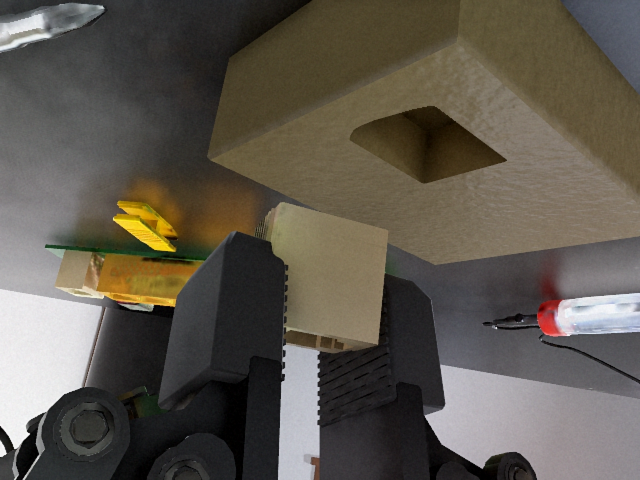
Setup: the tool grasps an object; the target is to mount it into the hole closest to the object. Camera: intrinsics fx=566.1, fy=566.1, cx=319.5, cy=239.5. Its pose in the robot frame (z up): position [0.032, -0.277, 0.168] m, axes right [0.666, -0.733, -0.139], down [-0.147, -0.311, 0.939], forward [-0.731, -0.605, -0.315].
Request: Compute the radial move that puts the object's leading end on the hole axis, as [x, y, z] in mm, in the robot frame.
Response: [12.3, -7.0, 0.0]
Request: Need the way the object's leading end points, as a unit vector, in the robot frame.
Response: [-0.03, -0.01, -1.00]
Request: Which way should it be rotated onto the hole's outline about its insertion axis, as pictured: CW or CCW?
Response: CW
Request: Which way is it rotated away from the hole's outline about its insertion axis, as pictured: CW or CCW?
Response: CCW
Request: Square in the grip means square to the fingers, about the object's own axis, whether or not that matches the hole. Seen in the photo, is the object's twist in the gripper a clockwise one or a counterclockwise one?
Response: It's a counterclockwise twist.
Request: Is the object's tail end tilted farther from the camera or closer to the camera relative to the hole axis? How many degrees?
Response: 1.4 degrees closer
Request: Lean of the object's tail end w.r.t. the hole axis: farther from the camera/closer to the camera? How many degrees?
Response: 1.4 degrees closer
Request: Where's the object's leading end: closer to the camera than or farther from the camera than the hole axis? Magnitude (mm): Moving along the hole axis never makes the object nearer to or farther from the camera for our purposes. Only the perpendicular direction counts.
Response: 3.9 mm farther
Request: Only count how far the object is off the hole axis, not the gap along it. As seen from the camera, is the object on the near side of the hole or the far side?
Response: far
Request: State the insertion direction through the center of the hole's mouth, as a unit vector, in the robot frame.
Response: [0.00, 0.00, -1.00]
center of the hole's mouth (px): (424, 147)
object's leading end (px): (317, 230)
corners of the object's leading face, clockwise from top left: (277, 200), (389, 230), (350, 254), (251, 230)
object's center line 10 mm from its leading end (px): (308, 297)
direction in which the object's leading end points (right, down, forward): [0.12, -0.93, 0.34]
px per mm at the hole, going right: 7.1
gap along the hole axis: 12.9 mm
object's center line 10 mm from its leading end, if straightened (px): (307, 298)
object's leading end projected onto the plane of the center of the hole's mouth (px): (329, 150)
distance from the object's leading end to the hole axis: 14.2 mm
